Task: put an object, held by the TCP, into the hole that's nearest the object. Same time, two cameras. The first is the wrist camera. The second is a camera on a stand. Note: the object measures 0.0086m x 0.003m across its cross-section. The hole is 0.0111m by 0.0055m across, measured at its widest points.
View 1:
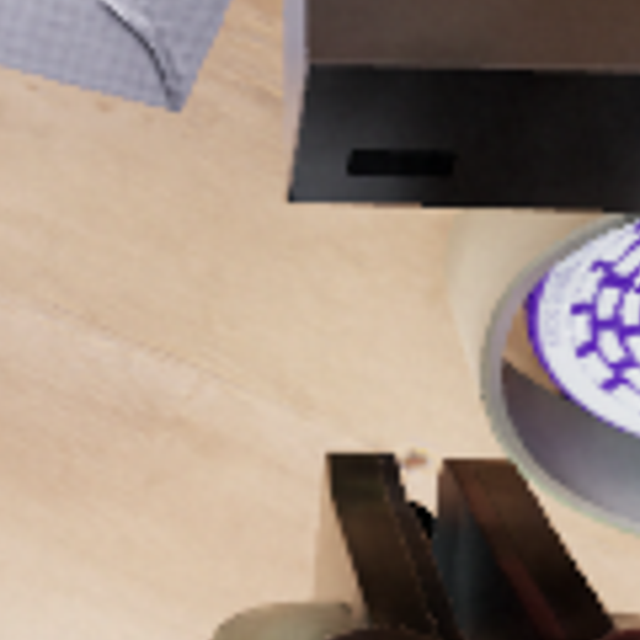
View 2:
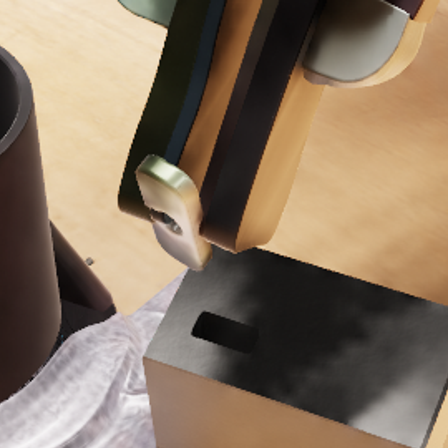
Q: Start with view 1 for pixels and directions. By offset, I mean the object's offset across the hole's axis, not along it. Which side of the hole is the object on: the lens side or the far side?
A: the far side

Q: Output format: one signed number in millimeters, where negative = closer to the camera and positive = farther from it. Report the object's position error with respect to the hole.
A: 8.9

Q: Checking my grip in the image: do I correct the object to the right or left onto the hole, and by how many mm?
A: Right, 2.3 mm

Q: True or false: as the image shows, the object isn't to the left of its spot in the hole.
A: False

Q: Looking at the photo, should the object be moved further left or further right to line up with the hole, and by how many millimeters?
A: Further right, 2.3 mm

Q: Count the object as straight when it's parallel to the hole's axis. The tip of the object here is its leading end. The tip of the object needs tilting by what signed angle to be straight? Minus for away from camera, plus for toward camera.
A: -11.8°
